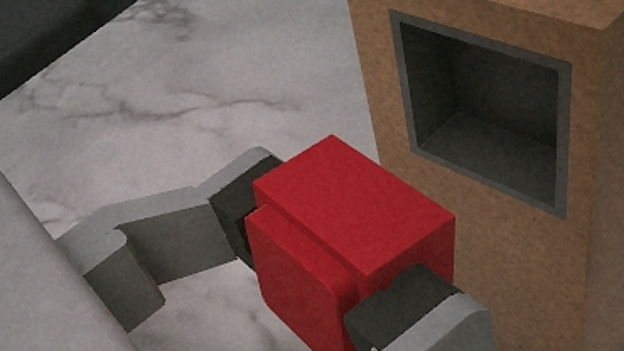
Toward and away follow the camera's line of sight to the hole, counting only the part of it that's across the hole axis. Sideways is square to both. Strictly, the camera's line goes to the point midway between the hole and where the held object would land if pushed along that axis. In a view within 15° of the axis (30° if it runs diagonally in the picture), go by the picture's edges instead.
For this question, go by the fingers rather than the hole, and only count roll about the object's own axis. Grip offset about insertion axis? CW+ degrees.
+2°
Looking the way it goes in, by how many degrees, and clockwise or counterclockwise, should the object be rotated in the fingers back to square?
It should be rotated 2° counterclockwise back to square.
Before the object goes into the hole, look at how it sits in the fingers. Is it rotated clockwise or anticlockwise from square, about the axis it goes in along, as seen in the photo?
It's rotated clockwise from square.
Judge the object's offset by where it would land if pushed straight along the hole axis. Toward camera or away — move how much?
3.7 mm toward the camera.
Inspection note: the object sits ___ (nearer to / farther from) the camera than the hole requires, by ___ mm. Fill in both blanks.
Farther from, 3.7 mm
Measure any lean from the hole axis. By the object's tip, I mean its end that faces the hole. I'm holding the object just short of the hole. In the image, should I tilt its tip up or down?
Up
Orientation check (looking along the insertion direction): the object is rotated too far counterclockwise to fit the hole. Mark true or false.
False
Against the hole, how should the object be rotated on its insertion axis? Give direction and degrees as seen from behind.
Anticlockwise 2°
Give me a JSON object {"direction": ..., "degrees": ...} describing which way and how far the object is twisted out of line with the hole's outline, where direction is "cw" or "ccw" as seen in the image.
{"direction": "cw", "degrees": 2}
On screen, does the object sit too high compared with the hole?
No
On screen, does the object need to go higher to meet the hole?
Yes
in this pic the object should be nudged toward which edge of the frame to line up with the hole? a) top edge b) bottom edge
a
